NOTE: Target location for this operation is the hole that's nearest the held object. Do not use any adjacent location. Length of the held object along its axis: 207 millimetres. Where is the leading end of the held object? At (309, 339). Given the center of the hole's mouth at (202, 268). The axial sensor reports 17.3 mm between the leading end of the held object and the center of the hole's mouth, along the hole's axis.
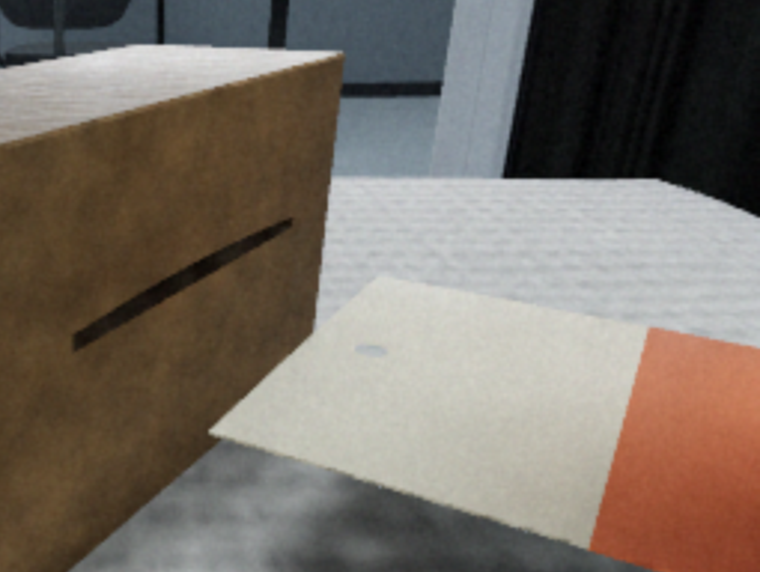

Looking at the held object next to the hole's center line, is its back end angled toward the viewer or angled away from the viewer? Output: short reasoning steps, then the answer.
If it were straight, the held object would be seen about 72° from end-on
It's seen about 75° from end-on
Its back end leans 75 - 72 = 3° away from the viewer, so its leading end points toward the viewer
Answer: away
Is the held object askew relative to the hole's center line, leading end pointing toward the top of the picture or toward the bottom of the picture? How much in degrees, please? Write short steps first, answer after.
Leading end at (309, 339)
50 mm back along its center line: (736, 442)
If it were straight, that would be at (740, 435)
The difference has a component of 8.7 px toward the bottom of the picture
At about 8.78 px/mm, that's 8.7 / 8.78 = 1.0 mm
Its back end leans asin(1.0 / 50) = 1° that way, so its leading end points toward the top of the picture
Answer: 1° up
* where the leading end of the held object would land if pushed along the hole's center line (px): (200, 314)
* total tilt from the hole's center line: 3°
